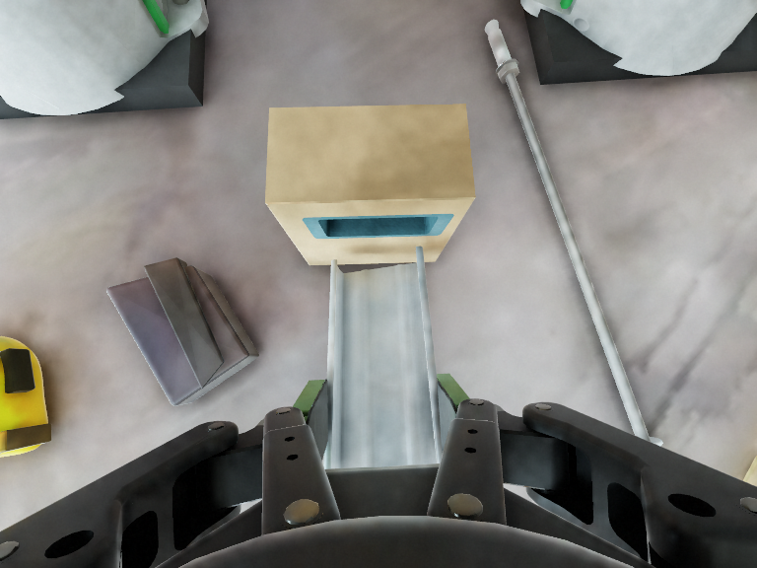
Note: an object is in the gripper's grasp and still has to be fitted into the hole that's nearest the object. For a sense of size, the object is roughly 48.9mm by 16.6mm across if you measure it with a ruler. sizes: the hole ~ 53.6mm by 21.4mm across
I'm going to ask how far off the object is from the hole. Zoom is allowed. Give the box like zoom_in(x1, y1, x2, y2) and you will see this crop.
zoom_in(180, 150, 580, 550)
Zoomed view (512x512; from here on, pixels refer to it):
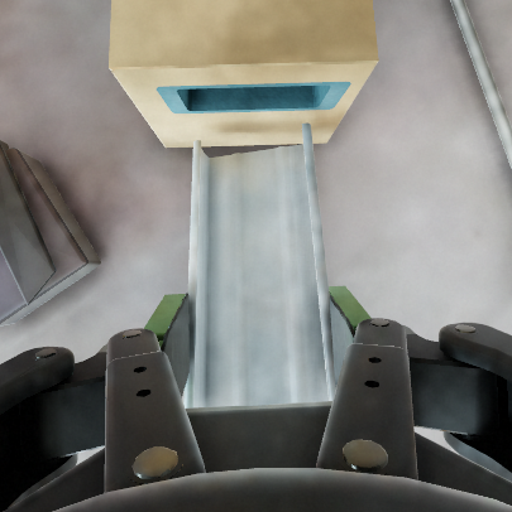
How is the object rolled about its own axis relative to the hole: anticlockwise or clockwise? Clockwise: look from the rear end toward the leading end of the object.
Anticlockwise
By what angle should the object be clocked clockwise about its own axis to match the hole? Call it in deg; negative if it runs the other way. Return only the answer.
14
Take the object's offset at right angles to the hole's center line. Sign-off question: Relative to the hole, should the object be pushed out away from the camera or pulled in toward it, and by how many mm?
In toward the camera, 24 mm
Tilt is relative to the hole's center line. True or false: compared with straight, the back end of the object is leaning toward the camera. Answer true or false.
true
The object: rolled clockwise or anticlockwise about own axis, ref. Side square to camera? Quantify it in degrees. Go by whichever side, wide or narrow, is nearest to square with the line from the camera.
13° anticlockwise
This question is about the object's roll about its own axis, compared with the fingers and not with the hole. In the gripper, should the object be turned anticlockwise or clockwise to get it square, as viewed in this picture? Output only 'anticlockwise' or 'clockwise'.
clockwise
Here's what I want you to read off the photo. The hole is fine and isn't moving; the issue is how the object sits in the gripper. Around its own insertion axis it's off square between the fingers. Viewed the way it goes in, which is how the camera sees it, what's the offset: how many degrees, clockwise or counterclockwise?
13 degrees counterclockwise
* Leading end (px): x=254, y=142
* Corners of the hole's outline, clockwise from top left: x=176, y=89, x=331, y=85, x=320, y=107, x=185, y=111
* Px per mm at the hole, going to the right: 2.7
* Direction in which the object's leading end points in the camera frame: [-0.03, -0.89, 0.45]
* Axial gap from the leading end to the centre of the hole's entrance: 9 mm
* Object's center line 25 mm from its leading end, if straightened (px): x=256, y=201
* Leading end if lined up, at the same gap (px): x=254, y=123
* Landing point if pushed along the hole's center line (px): x=253, y=120
